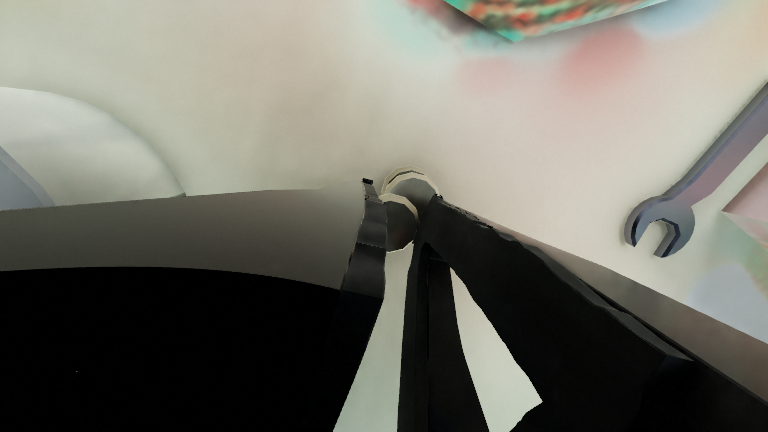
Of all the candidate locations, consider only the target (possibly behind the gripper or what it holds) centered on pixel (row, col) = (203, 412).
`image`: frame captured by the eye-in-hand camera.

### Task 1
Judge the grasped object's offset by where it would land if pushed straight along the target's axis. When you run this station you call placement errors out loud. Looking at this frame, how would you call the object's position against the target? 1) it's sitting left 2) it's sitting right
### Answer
1
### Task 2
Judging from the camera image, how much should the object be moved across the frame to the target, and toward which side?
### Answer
8 mm toward the right
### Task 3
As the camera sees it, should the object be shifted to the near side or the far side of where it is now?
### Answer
the near side
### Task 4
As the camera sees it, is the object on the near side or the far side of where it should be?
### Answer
the far side
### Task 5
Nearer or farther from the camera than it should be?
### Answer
farther
